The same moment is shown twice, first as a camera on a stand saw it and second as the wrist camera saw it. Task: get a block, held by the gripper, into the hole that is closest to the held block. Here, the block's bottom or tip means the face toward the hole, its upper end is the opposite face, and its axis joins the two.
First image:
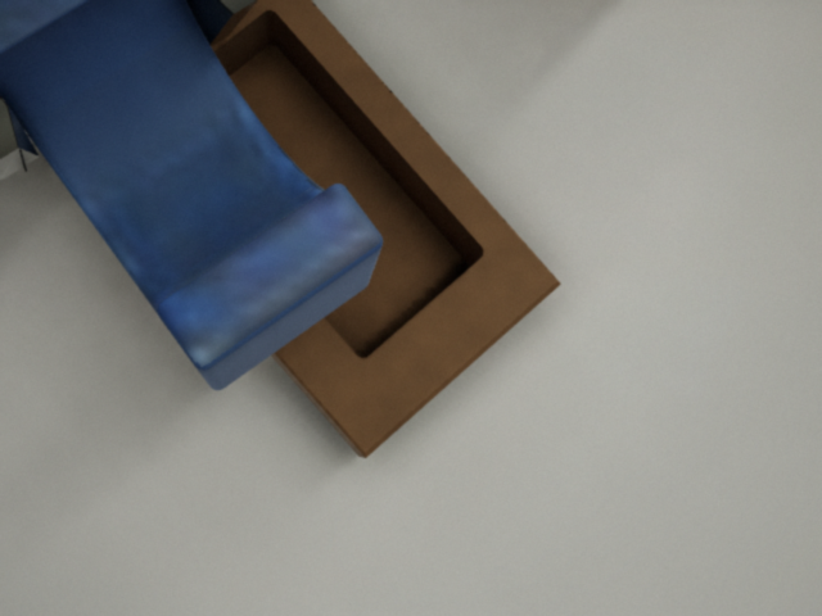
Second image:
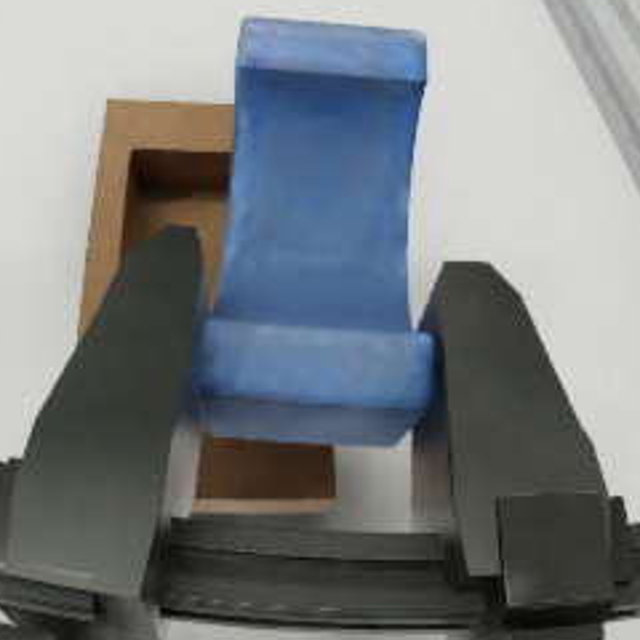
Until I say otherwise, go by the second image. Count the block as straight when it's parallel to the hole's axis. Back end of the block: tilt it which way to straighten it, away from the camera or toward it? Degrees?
Away from the camera, 3°
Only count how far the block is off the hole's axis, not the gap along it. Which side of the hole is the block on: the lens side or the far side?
the lens side
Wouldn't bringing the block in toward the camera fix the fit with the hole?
No
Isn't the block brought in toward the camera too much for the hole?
Yes
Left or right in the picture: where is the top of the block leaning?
Left
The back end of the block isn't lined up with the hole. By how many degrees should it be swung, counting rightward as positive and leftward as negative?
+2°
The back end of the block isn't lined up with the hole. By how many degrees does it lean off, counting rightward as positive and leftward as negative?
-2°
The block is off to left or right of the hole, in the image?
Right
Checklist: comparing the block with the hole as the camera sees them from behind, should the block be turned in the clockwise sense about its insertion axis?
No
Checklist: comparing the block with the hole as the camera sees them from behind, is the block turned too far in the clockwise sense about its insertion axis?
Yes
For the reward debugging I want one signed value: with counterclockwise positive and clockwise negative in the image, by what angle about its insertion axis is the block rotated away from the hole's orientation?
-5°
